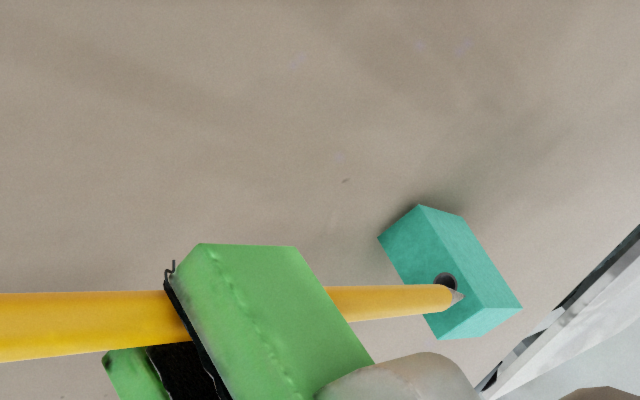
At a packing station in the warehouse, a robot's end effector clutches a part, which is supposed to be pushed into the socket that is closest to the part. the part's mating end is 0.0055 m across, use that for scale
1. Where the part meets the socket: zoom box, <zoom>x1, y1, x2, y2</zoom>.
<zoom>420, 230, 540, 350</zoom>
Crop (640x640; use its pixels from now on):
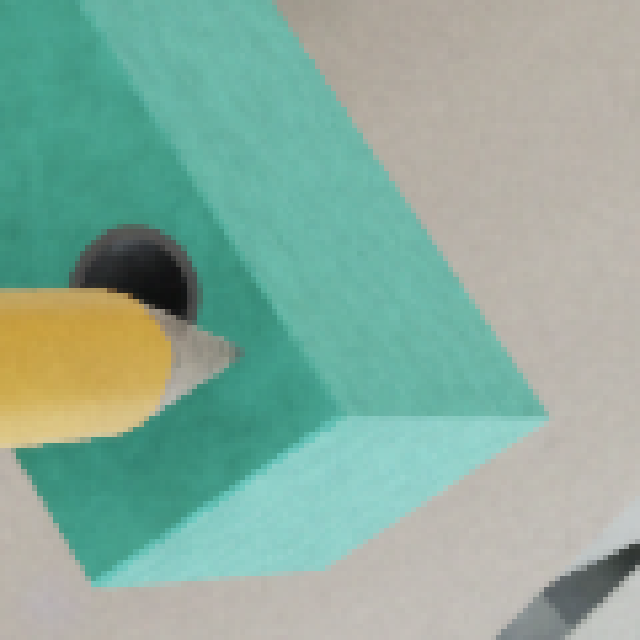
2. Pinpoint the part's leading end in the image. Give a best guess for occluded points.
(239, 352)
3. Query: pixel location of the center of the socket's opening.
(133, 295)
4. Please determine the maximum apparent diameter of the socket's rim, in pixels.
115 px
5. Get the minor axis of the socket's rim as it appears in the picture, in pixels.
106 px
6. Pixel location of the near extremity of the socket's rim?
(187, 299)
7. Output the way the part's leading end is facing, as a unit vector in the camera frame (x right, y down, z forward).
[0.52, 0.10, 0.85]
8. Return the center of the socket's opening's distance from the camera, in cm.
20.7 cm
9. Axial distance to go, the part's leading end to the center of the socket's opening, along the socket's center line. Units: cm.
0.08 cm
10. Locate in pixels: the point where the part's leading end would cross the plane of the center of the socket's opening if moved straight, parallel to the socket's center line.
(245, 352)
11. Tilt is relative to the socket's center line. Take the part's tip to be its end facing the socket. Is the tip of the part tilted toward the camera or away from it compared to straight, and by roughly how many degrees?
Away from the camera, 3°
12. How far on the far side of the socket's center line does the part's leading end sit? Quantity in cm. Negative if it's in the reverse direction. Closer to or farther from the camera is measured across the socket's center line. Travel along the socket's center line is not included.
-0.66
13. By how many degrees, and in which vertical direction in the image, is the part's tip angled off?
2° up
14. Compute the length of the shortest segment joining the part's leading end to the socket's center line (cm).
0.72 cm
